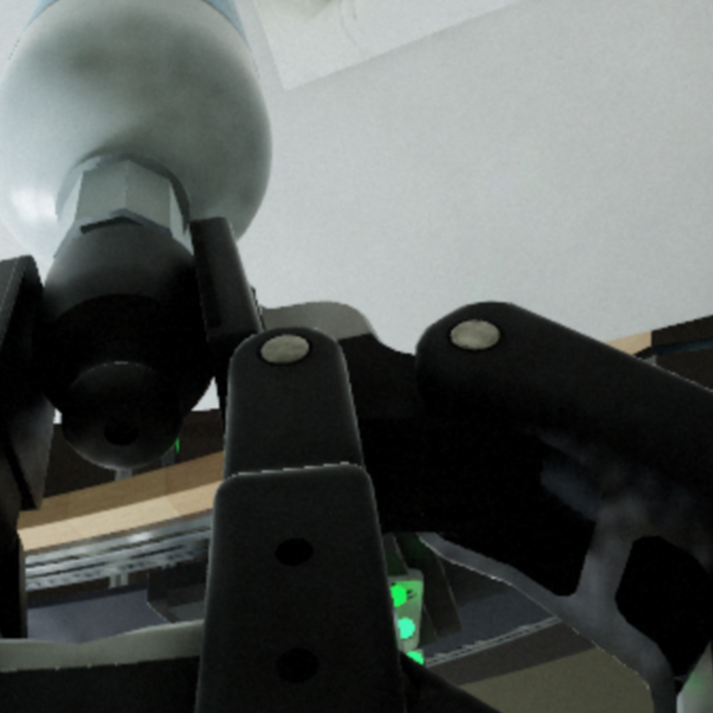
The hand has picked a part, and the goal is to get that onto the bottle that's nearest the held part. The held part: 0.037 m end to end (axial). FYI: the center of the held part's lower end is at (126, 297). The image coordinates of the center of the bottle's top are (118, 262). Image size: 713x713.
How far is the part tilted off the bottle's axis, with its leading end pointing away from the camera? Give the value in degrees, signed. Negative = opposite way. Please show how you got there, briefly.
If it were straight, the part would be seen about 40° from end-on
It's seen about 28° from end-on
Its rear end leans 40 - 28 = 12° nearer to the camera, so its leading end points further from the camera
Answer: 12
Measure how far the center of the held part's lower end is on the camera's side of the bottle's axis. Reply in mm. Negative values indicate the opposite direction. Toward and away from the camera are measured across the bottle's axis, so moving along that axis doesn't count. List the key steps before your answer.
Leading end at (126, 297), bottle at (118, 262)
Gap along the axis ≈ 5.8 mm
Pushed straight on, it lands at (127, 275)
Its miss has a component of 12.4 px further from the camera
Scale that way ≈ 4.56 px/mm
Offset = 12.4 / 4.56 = 2.7 mm
Answer: -2.7
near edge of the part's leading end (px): (131, 221)
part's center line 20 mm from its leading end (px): (123, 361)
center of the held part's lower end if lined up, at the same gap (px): (116, 284)
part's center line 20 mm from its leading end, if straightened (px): (120, 383)
